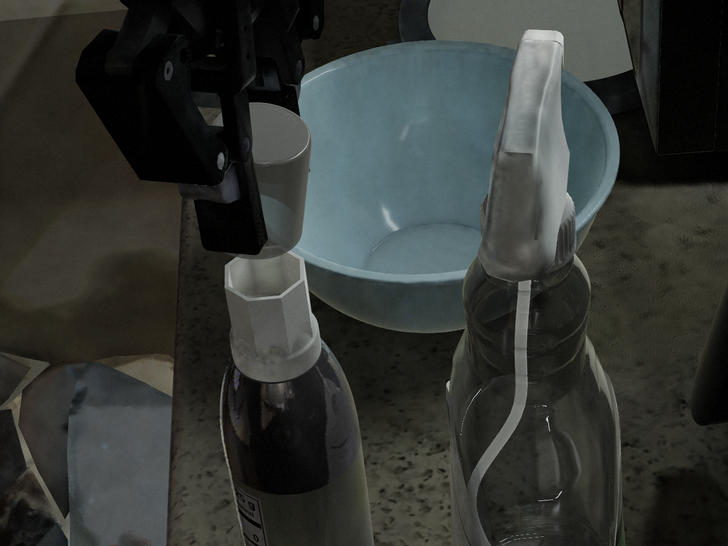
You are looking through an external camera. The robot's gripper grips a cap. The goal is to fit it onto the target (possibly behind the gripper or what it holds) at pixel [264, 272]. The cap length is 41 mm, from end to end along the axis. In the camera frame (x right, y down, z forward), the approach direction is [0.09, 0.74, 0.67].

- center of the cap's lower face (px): (250, 224)
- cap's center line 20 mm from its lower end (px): (256, 180)
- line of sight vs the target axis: 49°
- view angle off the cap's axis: 49°
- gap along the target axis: 21 mm
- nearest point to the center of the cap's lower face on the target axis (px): (256, 227)
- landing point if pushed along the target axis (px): (258, 269)
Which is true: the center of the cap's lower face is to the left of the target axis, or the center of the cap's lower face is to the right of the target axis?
left
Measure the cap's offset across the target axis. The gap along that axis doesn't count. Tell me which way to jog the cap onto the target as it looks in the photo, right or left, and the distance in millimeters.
Right, 2 millimeters
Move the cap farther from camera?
No
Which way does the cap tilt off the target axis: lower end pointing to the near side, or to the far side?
far side
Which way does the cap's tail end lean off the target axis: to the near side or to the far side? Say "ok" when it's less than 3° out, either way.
ok
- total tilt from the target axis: 13°
